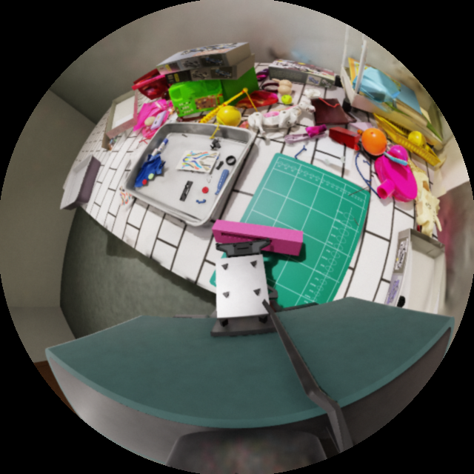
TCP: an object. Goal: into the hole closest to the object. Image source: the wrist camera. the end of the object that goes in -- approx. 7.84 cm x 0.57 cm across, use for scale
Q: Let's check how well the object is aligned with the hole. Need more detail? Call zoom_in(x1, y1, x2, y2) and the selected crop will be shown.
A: zoom_in(180, 170, 290, 280)
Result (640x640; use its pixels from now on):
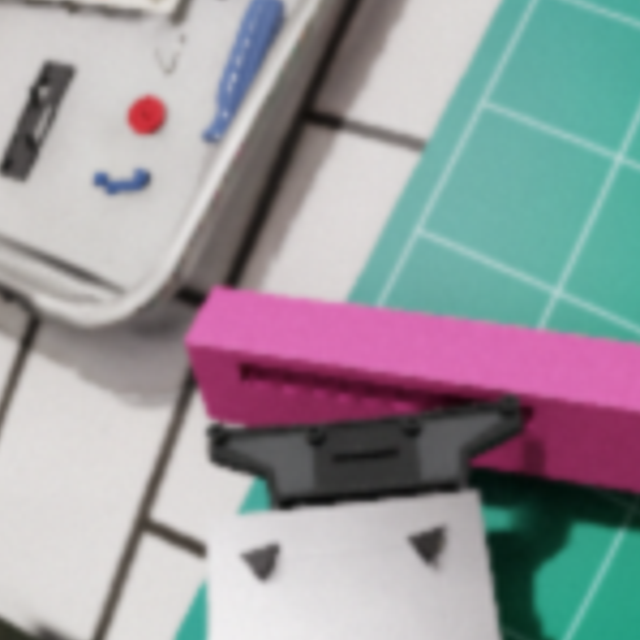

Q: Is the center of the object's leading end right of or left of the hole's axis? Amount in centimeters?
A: 0.27 cm left

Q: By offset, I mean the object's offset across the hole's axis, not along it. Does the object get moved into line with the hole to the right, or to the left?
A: right

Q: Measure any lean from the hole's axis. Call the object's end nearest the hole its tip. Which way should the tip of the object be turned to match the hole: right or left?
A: Right

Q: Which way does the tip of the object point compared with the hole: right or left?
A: Left

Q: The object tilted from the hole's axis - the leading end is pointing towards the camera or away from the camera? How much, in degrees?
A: 5 degrees away

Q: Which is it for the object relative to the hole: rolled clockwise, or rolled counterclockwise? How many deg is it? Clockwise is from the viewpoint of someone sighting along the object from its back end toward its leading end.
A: 0 degrees

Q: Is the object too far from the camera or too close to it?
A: Too close to the camera, by 9.5 mm.

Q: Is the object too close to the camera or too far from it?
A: Too close

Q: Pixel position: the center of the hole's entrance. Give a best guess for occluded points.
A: (381, 395)

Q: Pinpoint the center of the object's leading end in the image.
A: (362, 415)

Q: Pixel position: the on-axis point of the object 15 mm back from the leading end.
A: (366, 463)

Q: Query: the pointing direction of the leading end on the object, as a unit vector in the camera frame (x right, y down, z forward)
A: [-0.04, -0.74, 0.67]

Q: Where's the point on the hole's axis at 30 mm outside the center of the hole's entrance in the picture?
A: (349, 483)

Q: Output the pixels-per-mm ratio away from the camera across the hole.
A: 2.4

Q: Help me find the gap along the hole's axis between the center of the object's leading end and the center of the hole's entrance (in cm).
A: 1.59

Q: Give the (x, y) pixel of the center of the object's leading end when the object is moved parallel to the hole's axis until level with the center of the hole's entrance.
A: (379, 369)

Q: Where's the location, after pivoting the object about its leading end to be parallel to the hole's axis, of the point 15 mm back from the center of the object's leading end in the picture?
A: (345, 462)
